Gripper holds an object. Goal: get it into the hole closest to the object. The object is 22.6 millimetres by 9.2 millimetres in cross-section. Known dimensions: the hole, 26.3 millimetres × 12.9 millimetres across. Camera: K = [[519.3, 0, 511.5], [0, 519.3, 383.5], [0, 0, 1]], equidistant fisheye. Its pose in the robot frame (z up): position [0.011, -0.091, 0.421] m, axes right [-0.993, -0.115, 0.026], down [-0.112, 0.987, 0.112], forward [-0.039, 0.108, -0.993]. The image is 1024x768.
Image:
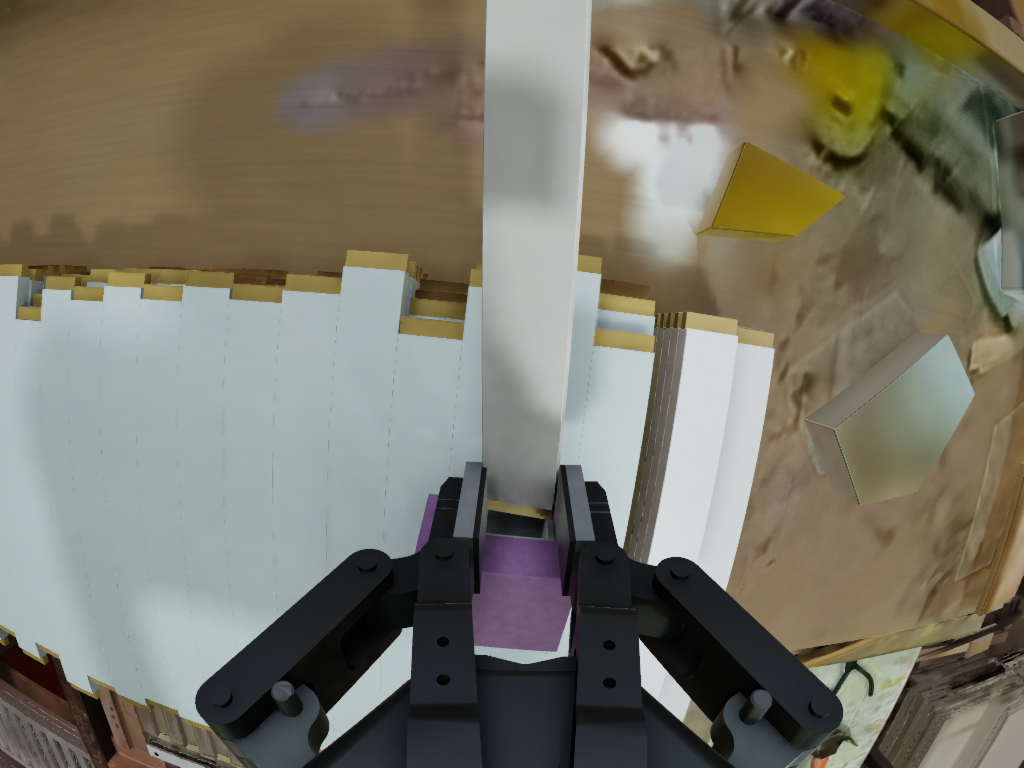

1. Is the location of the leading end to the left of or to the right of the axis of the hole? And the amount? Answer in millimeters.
right, 2.8 mm

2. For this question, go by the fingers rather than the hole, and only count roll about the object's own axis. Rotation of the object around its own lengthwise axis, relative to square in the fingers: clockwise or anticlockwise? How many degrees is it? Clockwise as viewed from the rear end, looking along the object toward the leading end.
clockwise, 12°

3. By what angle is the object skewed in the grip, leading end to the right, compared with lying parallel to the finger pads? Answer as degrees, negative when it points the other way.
0

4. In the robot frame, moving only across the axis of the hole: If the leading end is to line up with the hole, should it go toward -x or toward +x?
+x

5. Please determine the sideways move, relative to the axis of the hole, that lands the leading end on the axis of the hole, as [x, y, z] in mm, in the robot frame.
[2.7, -0.1, -0.3]

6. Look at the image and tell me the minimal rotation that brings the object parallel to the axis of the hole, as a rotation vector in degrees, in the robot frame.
[3, -2, -5]

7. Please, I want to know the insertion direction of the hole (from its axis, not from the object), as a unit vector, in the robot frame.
[0.00, 0.94, -0.35]

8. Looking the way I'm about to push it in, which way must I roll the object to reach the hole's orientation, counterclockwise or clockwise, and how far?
Counterclockwise, 11°.

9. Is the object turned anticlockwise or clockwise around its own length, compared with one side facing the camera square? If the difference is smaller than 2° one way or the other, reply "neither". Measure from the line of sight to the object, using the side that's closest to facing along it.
clockwise

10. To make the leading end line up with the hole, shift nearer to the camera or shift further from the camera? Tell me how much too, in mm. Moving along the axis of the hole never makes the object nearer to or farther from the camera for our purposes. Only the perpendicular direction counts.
further, 0.1 mm

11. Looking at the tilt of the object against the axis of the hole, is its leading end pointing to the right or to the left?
right

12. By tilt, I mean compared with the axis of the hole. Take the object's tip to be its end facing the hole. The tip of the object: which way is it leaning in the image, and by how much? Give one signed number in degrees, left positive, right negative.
-5°

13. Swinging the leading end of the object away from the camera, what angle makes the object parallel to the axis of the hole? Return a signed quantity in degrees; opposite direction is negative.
-3

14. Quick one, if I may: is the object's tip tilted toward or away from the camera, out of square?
Away
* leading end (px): (519, 510)
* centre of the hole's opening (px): (509, 522)
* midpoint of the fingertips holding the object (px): (522, 499)
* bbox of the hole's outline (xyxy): [468, 505, 548, 538]
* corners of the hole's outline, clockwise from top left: (471, 505), (547, 513), (548, 538), (468, 531)
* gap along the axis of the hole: 6.0 mm
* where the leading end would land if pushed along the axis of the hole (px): (517, 523)
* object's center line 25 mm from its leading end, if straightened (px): (529, 448)
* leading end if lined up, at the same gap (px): (511, 508)
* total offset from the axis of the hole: 2.8 mm
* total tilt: 6°
